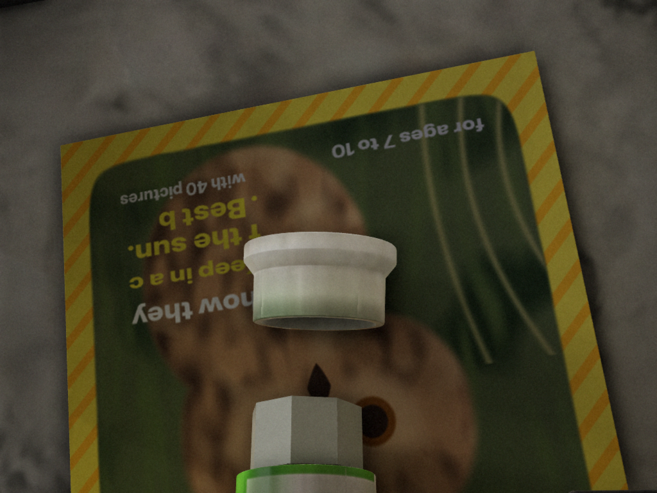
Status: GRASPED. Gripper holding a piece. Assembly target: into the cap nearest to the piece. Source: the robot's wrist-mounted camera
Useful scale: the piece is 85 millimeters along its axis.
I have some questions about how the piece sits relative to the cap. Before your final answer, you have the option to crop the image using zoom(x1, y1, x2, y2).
zoom(180, 200, 470, 490)
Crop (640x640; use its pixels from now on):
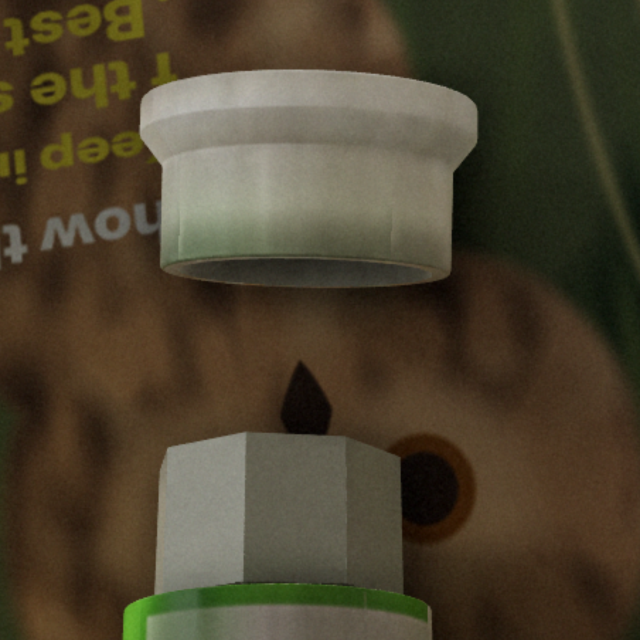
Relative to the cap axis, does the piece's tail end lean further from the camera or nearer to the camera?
Nearer
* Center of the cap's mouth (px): (305,273)
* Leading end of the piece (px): (278,463)
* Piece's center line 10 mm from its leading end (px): (277,568)
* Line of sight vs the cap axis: 84°
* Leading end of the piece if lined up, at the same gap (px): (301,464)
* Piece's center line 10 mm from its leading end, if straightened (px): (275,570)
